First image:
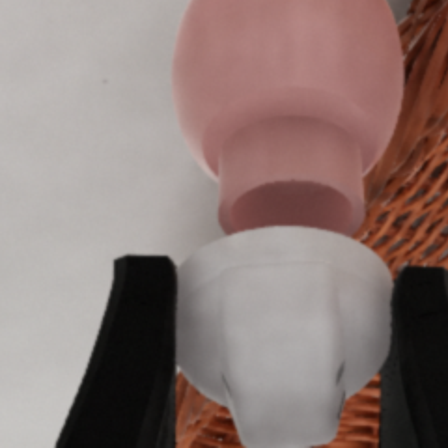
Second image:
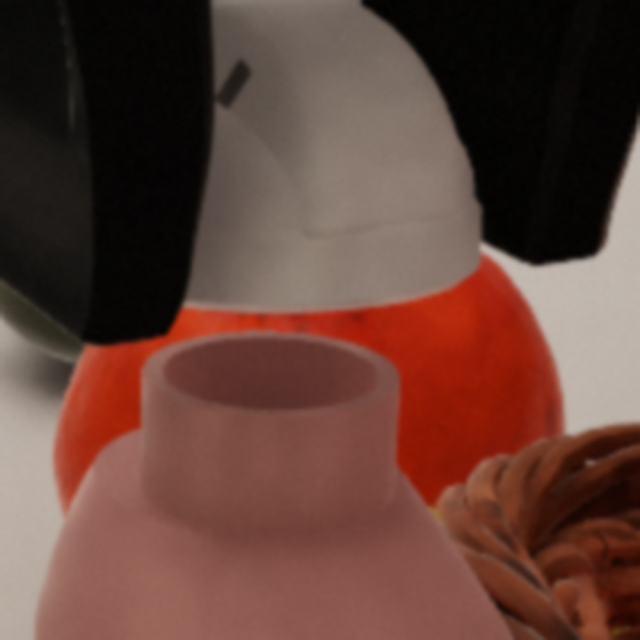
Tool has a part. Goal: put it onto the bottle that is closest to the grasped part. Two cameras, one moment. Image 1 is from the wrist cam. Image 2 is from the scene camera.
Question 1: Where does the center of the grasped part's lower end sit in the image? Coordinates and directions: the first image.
(281, 291)
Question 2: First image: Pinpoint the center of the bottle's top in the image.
(291, 216)
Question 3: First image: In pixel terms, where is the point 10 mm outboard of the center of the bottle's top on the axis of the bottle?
(292, 284)
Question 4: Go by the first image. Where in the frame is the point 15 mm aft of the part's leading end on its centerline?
(285, 398)
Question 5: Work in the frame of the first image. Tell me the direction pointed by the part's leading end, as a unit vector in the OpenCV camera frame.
[-0.07, -0.70, 0.71]
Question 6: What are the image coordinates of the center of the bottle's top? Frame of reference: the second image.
(270, 372)
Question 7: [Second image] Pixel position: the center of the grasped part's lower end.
(281, 270)
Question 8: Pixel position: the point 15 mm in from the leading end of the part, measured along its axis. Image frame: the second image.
(280, 61)
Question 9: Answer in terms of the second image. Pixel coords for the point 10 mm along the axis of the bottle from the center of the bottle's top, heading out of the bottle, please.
(274, 242)
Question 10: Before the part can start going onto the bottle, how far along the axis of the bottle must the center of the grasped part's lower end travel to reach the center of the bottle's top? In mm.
9.0 mm
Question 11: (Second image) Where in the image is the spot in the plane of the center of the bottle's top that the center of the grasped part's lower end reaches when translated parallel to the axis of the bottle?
(277, 389)
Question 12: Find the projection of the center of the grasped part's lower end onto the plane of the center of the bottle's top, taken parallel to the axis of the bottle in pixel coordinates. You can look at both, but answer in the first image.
(280, 230)
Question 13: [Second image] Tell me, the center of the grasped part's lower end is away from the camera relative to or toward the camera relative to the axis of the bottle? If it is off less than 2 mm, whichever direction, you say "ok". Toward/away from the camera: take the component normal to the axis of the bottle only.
toward
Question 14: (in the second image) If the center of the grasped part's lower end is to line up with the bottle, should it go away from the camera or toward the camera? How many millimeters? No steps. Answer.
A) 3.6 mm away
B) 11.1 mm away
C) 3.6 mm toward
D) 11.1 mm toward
A
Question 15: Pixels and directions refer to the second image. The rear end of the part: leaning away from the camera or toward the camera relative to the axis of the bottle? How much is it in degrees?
away, 5°
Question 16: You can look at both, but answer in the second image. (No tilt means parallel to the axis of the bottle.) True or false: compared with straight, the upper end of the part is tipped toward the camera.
False
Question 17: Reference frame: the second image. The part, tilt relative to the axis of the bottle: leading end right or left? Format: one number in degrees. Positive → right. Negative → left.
2
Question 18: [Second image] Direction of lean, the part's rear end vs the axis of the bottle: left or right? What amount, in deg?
left, 2°
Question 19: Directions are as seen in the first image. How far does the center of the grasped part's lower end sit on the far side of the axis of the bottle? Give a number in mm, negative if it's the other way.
3.4
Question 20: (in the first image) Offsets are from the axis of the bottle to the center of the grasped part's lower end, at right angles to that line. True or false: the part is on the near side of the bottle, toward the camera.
False
